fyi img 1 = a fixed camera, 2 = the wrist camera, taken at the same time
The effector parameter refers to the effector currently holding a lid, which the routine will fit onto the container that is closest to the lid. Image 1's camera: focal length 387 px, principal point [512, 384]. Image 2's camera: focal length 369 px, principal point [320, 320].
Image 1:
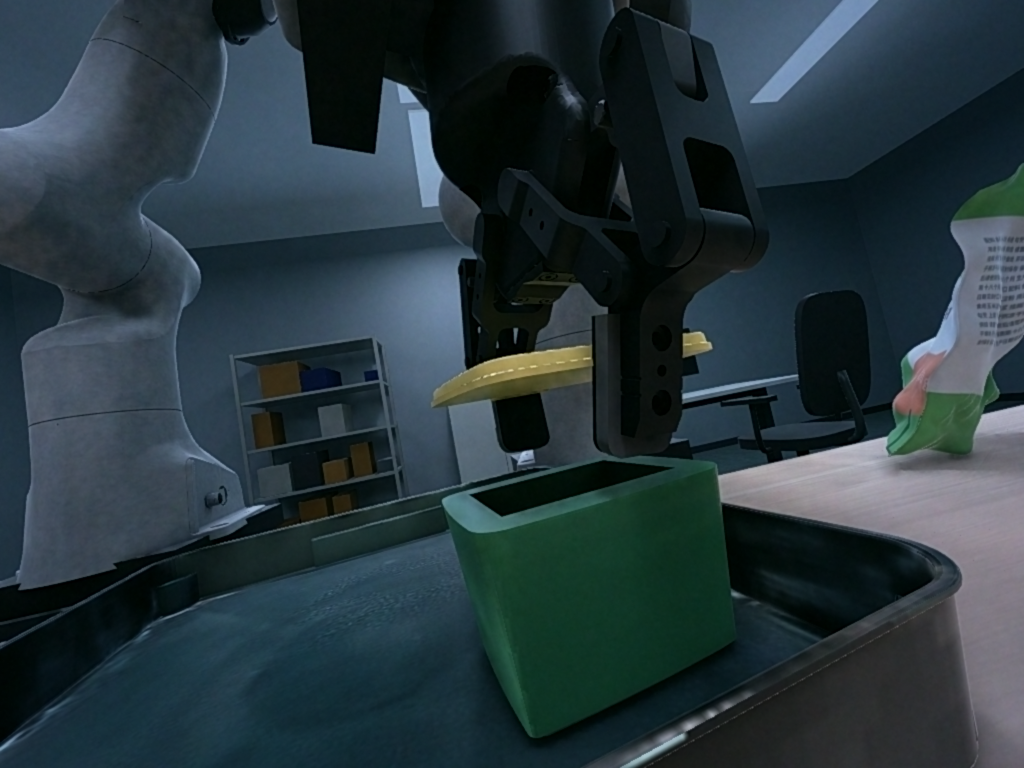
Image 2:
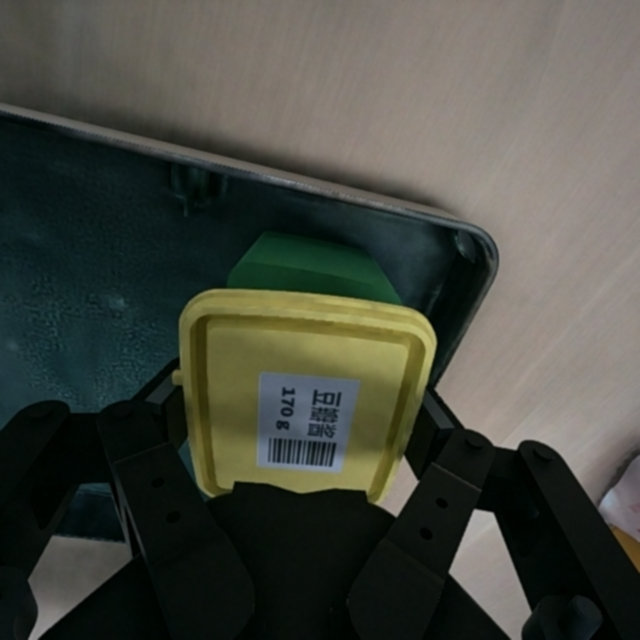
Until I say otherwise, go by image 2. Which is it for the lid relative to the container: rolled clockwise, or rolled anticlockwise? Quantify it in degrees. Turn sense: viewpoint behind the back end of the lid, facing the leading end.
anticlockwise, 7.8°
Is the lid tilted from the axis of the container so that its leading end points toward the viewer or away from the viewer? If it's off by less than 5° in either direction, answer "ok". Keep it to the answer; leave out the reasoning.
ok
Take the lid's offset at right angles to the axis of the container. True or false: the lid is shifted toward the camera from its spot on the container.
True
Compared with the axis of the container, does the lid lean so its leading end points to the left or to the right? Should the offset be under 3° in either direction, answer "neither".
neither
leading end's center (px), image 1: [561, 384]
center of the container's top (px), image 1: [565, 482]
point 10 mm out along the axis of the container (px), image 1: [559, 454]
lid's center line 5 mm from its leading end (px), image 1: [558, 370]
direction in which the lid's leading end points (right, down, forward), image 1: [0.19, 0.98, -0.08]
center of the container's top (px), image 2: [301, 362]
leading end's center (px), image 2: [296, 411]
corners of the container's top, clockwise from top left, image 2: [230, 251], [416, 293], [352, 442], [208, 418]
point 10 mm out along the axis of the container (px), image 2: [300, 378]
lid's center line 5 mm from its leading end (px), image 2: [295, 423]
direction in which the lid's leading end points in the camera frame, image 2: [0.01, -0.52, 0.85]
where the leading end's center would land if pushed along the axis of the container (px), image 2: [300, 349]
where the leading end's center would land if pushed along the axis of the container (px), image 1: [580, 477]
